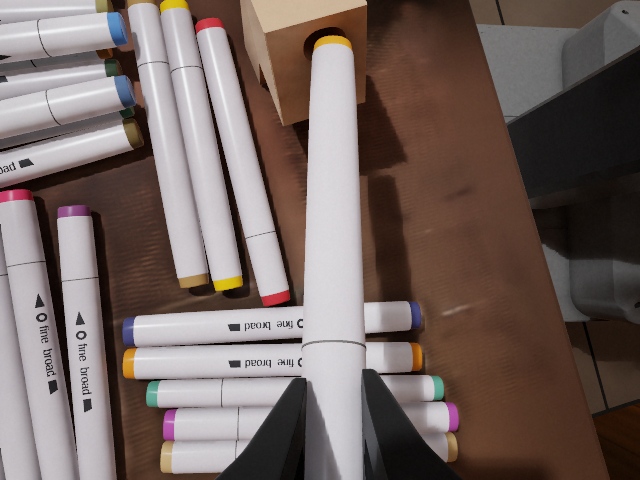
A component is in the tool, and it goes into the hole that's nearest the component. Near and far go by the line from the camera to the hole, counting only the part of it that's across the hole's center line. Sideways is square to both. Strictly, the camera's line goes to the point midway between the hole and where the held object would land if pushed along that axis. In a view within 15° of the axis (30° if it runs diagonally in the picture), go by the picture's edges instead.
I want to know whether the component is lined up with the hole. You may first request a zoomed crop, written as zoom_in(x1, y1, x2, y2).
zoom_in(250, 0, 440, 190)
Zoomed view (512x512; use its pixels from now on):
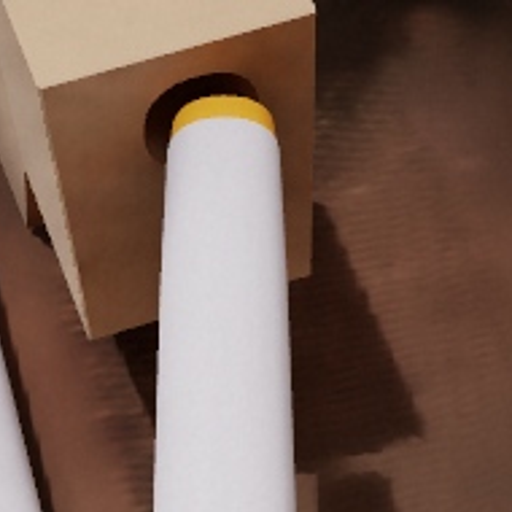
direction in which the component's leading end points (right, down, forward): [0.01, -0.87, 0.49]
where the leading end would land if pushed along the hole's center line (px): (216, 118)
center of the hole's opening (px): (201, 121)
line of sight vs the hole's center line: 42°
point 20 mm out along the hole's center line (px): (248, 218)

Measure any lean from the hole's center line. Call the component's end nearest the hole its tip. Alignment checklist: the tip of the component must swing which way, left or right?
left
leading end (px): (223, 131)

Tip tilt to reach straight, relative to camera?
8° toward the camera.

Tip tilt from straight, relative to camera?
8° away from the camera.
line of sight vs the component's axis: 38°
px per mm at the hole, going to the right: 7.3
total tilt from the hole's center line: 19°
